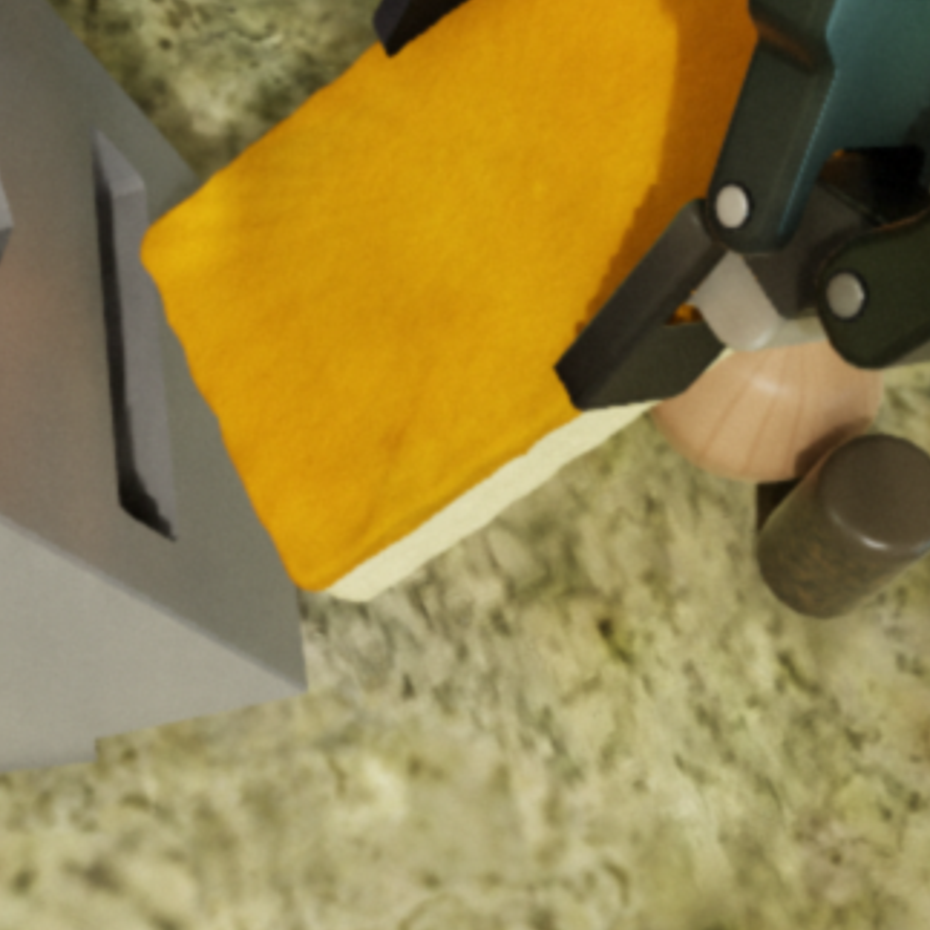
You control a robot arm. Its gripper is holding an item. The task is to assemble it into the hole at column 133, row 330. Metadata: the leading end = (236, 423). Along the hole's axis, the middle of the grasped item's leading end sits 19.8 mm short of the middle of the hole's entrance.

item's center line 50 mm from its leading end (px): (487, 234)
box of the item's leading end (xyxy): [135, 256, 339, 603]
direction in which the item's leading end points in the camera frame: [-0.77, 0.56, 0.30]
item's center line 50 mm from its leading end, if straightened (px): (542, 343)
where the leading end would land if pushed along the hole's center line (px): (122, 452)

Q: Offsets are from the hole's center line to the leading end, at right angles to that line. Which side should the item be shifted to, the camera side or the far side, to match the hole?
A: The far side, 19.5 mm.

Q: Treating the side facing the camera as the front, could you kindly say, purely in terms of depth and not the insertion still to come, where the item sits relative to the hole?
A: In front of it

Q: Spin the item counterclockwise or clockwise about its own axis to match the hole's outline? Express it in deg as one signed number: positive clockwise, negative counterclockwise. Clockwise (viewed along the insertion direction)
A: +1

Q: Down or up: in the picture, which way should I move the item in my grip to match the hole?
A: up

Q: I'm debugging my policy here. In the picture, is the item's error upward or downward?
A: Downward

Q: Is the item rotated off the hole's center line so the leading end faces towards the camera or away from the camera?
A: away

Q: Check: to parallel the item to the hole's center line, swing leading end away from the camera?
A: no

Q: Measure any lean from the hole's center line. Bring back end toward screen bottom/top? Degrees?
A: Toward screen bottom, 21°
